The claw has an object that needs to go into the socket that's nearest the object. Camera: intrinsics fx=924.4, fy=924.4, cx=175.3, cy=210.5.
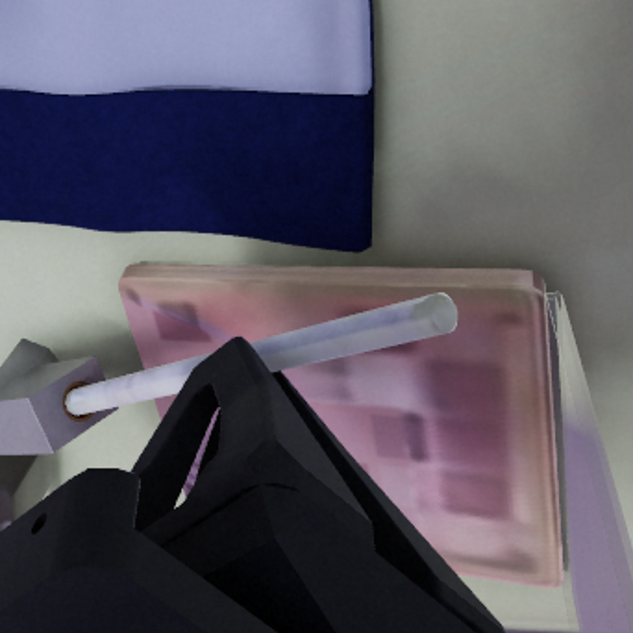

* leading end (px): (75, 402)
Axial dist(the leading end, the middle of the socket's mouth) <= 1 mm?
yes
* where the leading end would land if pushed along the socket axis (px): (74, 402)
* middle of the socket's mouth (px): (80, 401)
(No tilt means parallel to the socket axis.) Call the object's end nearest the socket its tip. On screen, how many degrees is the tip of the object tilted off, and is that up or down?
4.0°, down
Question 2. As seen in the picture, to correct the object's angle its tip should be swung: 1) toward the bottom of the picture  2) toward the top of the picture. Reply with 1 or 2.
2
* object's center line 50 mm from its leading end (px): (179, 377)
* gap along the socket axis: 0.4 mm
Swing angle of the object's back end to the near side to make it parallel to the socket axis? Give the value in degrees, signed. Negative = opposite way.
-1.3
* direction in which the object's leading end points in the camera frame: [-0.58, 0.28, 0.77]
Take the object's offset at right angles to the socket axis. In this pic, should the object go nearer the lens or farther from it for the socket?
Farther
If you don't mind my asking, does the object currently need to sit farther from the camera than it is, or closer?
farther
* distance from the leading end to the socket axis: 1.8 mm
